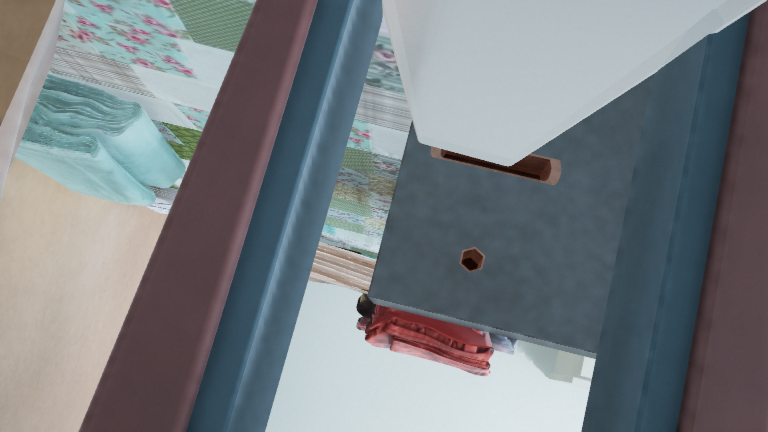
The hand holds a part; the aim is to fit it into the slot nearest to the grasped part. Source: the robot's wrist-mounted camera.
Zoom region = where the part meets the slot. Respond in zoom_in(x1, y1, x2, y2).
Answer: zoom_in(320, 0, 660, 340)
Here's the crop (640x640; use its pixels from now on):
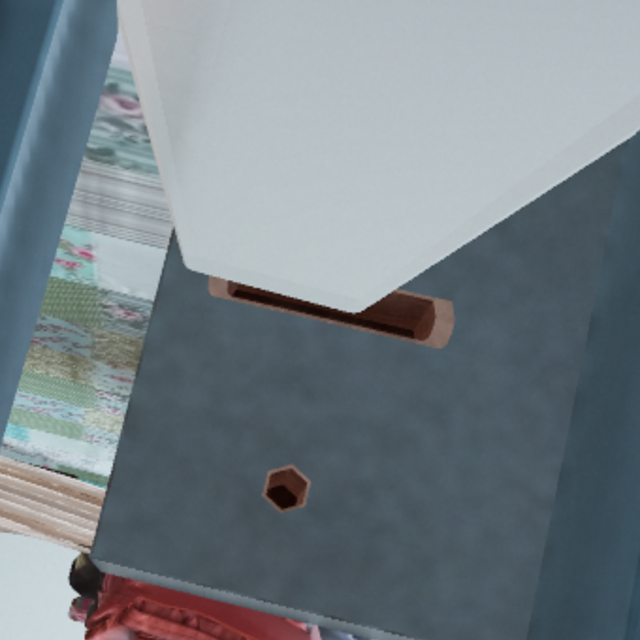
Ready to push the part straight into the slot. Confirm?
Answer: Not yet. Swing the part's back end 10° up in the image, pivoting on its leading end. Move the part 9.7 mm right and 1.6 mm down in the image. Then push it straight in.
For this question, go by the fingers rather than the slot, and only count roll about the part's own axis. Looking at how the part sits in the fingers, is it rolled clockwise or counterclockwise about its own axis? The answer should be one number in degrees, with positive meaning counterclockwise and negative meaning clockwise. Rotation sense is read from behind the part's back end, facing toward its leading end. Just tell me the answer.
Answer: -1
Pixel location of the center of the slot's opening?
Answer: (331, 298)
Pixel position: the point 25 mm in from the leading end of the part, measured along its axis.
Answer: (279, 270)
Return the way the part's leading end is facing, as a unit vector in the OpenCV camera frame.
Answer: [0.06, 0.00, 1.00]
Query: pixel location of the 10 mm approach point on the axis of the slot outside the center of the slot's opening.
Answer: (337, 283)
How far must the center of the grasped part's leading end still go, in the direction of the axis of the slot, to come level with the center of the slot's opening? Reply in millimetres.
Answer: Can't tell exactly from nearly end-on: roughly 0 to 24 mm. A look from the side would settle it.
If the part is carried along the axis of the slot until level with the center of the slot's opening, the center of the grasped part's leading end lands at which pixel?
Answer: (271, 289)
